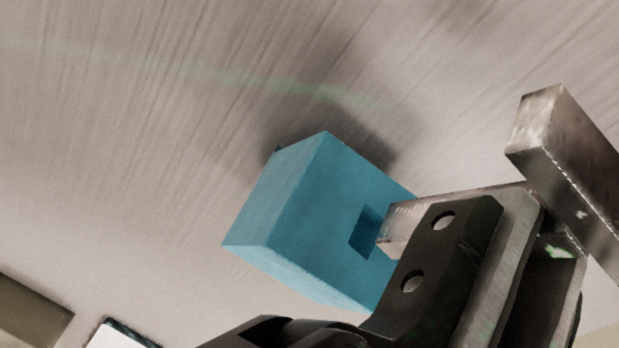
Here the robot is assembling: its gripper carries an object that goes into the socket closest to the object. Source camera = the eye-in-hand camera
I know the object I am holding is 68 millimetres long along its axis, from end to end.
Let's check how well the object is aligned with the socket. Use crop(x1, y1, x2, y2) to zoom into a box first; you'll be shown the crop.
crop(270, 140, 440, 310)
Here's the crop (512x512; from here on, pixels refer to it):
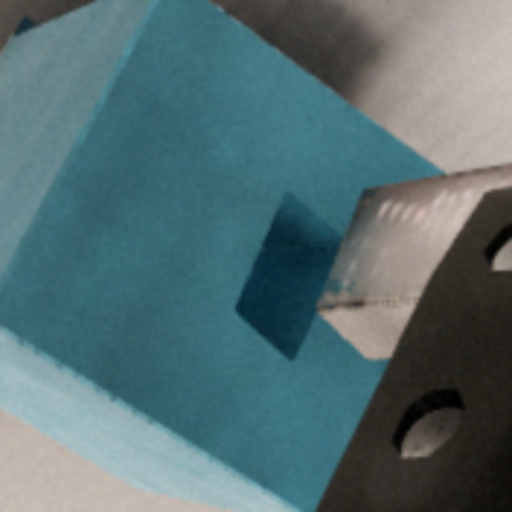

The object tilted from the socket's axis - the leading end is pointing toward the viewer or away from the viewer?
Toward

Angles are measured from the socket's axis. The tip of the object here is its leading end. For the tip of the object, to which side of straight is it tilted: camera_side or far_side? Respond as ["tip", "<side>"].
["tip", "camera_side"]

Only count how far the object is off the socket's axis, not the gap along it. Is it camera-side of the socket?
Yes.

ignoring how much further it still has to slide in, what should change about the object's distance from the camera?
make it farther

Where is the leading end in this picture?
(364, 273)

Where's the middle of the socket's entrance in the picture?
(289, 275)

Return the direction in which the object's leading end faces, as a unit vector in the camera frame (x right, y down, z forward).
[-0.50, 0.14, 0.86]

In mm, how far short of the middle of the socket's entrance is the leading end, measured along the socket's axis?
21.6 mm

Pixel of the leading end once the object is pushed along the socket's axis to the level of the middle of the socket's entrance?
(249, 278)

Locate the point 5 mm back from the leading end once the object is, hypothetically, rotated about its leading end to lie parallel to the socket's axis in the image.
(394, 272)
